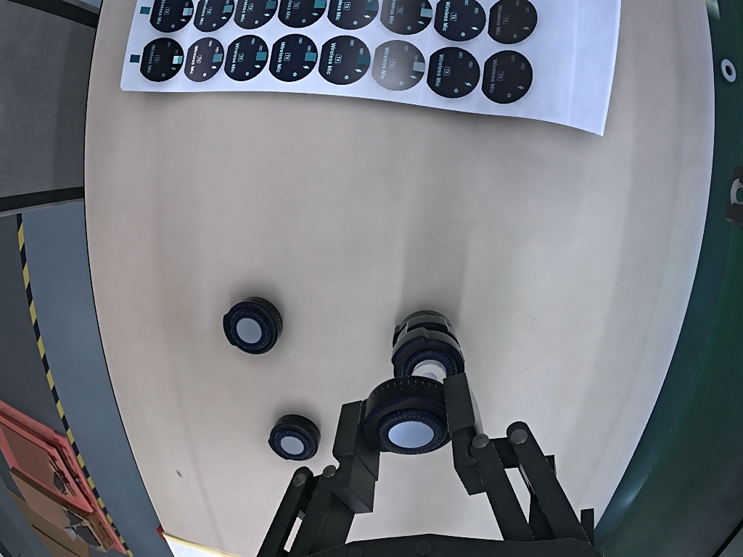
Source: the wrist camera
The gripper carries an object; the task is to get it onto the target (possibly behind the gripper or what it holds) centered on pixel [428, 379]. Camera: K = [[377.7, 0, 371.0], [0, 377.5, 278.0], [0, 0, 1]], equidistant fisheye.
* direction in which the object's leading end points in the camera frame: [0.08, -0.49, 0.87]
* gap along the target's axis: 27.2 mm
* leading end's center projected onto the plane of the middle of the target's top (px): (409, 367)

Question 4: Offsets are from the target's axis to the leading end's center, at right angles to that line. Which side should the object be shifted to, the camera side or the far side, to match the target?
The far side, 5.9 mm.

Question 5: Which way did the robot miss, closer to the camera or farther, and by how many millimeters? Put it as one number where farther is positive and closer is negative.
-5.9 mm
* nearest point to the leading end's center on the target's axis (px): (431, 420)

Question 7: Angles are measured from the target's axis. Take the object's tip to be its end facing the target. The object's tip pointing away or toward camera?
toward

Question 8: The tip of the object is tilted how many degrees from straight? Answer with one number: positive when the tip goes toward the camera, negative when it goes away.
+14.2°
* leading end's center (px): (408, 406)
